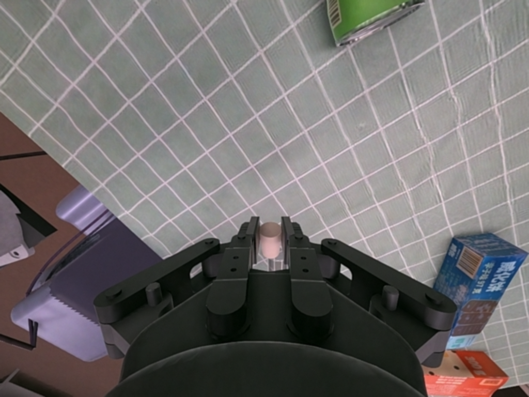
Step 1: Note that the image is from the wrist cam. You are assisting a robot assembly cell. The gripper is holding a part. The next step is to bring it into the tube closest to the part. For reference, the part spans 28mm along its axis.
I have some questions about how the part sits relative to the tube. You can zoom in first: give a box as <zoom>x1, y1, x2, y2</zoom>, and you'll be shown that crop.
<zoom>230, 190, 330, 290</zoom>
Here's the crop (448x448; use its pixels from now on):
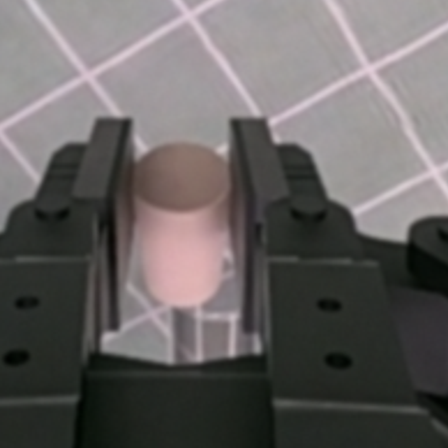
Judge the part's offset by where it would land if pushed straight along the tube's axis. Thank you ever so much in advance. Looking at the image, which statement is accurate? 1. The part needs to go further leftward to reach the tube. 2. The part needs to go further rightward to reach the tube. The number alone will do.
2
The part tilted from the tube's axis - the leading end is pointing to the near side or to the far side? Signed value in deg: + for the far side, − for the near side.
8
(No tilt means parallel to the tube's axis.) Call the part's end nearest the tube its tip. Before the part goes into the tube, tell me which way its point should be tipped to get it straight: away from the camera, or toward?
Toward
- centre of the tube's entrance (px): (215, 281)
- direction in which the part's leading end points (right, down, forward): [0.03, 0.83, 0.56]
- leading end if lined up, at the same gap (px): (215, 274)
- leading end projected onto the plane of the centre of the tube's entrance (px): (182, 283)
